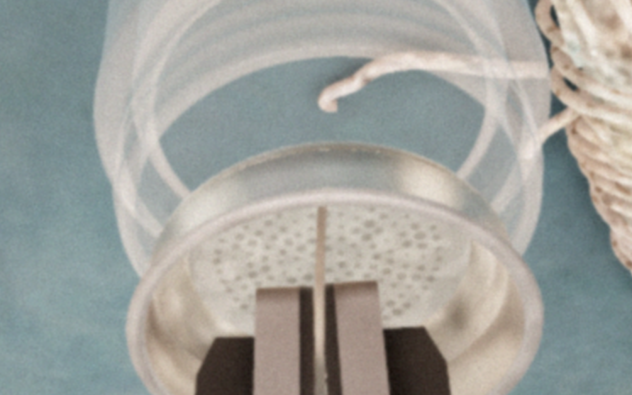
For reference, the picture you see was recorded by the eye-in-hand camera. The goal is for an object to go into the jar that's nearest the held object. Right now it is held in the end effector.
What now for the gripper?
It's lined up and straight, so push it straight in.
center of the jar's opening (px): (327, 222)
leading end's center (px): (327, 258)
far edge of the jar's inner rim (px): (337, 349)
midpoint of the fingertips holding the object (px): (321, 372)
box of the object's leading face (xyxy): [167, 133, 490, 358]
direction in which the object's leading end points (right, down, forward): [0.01, -0.76, 0.65]
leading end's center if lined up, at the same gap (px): (330, 255)
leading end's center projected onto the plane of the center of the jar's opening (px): (325, 226)
